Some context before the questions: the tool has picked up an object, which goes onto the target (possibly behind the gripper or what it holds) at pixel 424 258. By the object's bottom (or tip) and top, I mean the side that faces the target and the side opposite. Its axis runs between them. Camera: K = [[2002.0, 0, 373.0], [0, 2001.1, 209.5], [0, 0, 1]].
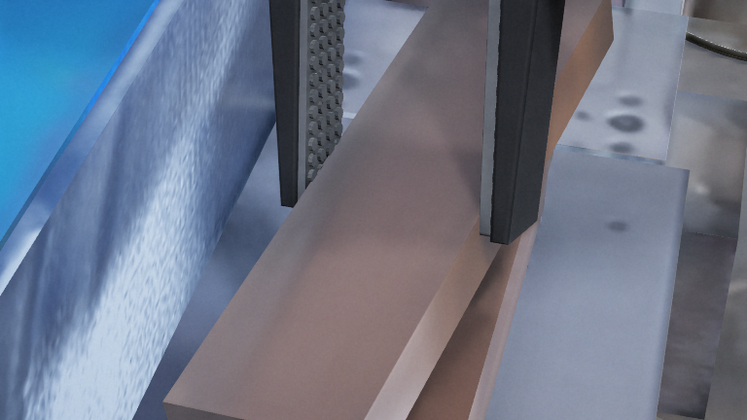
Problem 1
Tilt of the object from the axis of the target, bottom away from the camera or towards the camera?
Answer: away
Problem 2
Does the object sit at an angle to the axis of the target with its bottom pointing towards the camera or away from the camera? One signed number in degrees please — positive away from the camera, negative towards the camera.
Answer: 6
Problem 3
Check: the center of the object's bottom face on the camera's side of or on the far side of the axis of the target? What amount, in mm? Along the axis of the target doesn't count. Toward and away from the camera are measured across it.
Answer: camera's side, 12 mm
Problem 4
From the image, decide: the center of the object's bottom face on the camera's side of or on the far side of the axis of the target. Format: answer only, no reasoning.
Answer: camera's side
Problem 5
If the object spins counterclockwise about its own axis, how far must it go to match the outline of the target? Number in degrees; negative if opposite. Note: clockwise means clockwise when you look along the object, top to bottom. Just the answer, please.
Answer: 11
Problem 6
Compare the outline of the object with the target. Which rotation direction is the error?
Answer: Clockwise
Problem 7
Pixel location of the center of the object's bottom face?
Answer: (418, 226)
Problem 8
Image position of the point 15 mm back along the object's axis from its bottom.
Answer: (411, 179)
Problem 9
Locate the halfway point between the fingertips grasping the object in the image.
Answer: (408, 215)
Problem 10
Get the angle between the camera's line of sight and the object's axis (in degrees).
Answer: 51°
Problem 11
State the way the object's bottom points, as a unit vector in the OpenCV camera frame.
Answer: [0.13, 0.77, 0.62]
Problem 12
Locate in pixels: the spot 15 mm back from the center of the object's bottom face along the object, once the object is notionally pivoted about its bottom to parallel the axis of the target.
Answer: (422, 176)
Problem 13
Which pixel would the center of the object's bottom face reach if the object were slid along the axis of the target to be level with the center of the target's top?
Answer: (413, 284)
